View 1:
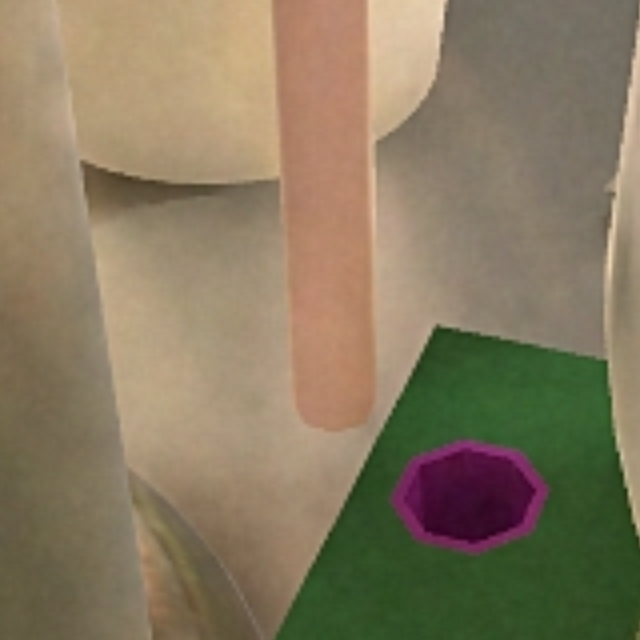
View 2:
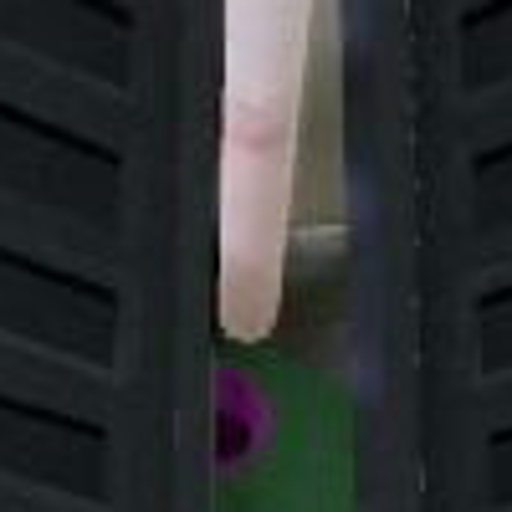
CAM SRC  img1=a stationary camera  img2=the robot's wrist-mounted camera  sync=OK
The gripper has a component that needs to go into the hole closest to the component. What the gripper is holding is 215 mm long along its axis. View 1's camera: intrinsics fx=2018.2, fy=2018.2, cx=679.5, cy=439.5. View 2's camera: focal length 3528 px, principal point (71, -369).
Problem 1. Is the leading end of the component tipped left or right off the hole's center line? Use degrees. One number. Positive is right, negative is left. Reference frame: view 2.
0

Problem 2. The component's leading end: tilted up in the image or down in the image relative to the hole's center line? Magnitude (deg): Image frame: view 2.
2° up

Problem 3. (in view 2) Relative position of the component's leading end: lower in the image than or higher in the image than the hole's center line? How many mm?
9 mm higher

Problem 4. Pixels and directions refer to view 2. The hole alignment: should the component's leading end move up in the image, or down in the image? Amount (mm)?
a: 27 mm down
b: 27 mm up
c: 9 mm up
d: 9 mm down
d

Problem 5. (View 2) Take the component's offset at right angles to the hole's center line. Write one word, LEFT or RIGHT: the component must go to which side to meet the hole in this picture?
LEFT
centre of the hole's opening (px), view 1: (469, 495)
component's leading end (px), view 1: (334, 407)
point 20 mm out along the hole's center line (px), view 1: (463, 276)
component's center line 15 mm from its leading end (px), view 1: (329, 235)
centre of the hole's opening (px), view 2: (212, 416)
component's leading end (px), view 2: (247, 314)
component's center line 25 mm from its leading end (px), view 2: (249, 277)
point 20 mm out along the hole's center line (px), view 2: (211, 384)
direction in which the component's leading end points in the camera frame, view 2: [0.04, 0.31, 0.95]
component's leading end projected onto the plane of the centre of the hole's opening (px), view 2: (247, 325)
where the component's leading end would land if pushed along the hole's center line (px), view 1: (340, 470)
